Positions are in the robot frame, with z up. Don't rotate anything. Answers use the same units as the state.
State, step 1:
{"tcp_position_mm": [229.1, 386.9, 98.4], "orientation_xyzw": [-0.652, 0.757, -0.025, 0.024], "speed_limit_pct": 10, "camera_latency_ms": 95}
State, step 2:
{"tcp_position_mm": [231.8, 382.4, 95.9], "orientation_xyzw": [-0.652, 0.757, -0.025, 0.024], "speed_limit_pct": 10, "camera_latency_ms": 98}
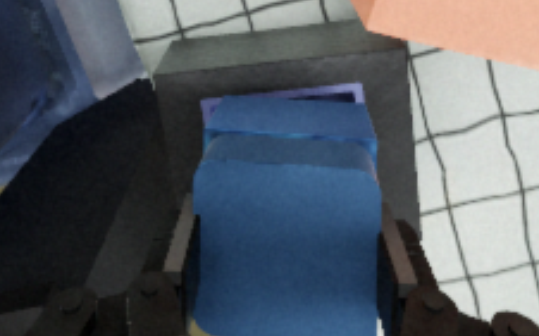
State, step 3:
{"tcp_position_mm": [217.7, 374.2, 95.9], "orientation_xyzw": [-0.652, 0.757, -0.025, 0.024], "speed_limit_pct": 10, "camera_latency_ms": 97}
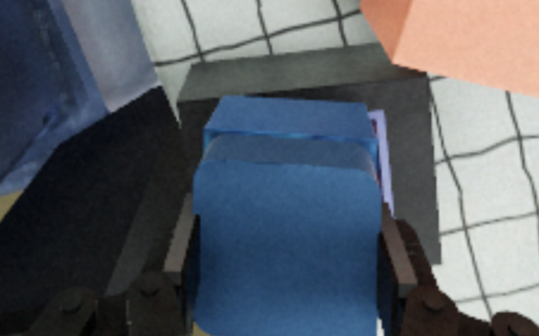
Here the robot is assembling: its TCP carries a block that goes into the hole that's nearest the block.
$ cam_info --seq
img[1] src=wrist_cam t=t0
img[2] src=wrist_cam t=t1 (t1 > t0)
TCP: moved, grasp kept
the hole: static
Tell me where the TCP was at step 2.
[231.8, 382.4, 95.9]

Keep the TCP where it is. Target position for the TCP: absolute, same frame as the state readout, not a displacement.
[217.7, 374.2, 95.9]
